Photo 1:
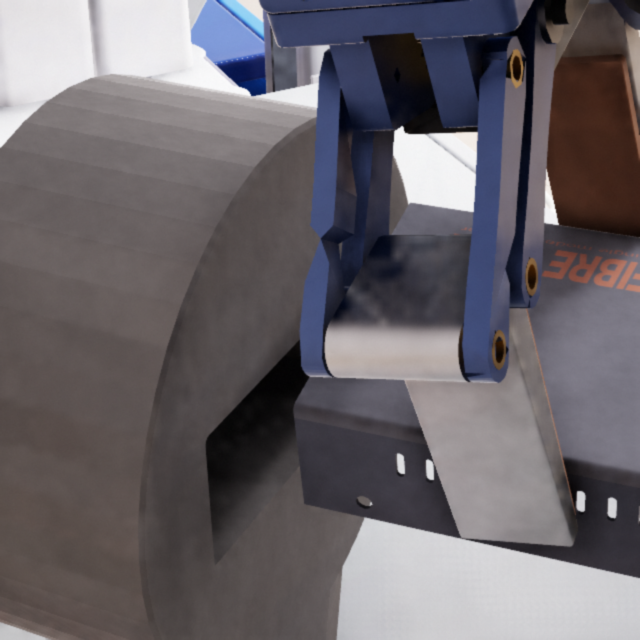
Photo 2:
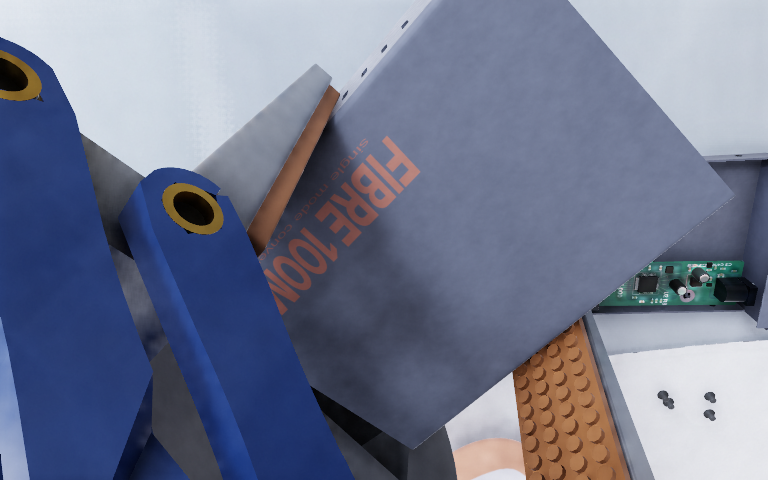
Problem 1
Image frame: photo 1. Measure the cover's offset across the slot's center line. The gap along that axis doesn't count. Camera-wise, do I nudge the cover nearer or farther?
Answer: nearer

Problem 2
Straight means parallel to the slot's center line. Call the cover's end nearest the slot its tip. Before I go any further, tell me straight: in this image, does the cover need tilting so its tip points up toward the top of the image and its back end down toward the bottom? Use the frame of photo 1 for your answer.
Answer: Yes

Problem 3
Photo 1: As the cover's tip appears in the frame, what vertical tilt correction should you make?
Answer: Tip tilted up

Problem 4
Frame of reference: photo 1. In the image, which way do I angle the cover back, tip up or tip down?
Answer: Tip up

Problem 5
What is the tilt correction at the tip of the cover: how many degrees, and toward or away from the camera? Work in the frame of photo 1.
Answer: 4° away from the camera

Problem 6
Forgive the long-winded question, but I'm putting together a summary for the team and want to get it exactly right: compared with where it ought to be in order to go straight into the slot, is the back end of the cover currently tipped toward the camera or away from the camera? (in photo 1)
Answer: Away

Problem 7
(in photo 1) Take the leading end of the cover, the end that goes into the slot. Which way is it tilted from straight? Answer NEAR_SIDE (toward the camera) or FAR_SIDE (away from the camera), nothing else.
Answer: NEAR_SIDE

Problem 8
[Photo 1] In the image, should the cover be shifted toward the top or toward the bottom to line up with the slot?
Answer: Toward the bottom

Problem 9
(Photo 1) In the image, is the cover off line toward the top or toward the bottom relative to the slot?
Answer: Toward the top

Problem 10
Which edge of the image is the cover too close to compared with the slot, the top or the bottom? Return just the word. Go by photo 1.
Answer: top
